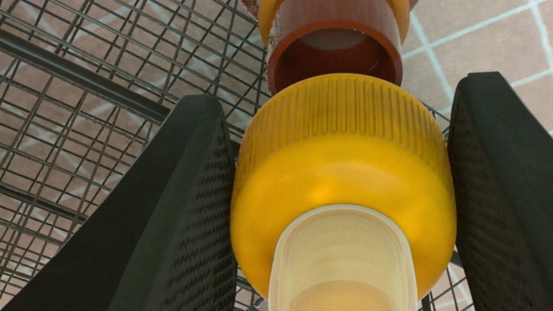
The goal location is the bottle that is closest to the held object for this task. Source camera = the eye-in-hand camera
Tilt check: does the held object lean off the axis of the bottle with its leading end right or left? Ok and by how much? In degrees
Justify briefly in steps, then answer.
Leading end at (342, 167)
20 mm back along its center line: (344, 250)
If it were straight, that would be at (347, 276)
The difference has a component of 2.2 px left
At about 7.73 px/mm, that's 2.2 / 7.73 = 0.3 mm
Its back end leans asin(0.3 / 20) = 1° that way, so its leading end points right
Answer: Right, 1°
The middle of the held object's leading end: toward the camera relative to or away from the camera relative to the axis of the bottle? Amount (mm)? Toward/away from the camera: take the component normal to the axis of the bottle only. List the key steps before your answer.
Leading end at (342, 167), bottle at (335, 78)
Gap along the axis ≈ 19.2 mm
Pushed straight on, it lands at (339, 91)
Its miss has a component of 12.3 px away from the camera
Scale that way ≈ 4.41 px/mm
Offset = 12.3 / 4.41 = 2.8 mm
Answer: Away, 2.8 mm
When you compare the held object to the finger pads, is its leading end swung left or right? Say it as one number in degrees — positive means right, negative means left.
0
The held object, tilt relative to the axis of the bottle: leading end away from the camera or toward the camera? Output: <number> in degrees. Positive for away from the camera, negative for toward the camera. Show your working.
Leading end at (342, 167)
20 mm back along its center line: (344, 250)
If it were straight, that would be at (347, 276)
The difference has a component of 22.5 px toward the camera
At about 4.61 px/mm, that's 22.5 / 4.61 = 4.9 mm
Its back end leans asin(4.9 / 20) = 14° that way, so its leading end points away from the camera
Answer: 14
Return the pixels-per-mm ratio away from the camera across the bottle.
4.5
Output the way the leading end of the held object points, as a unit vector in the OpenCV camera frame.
[0.02, -0.45, 0.89]
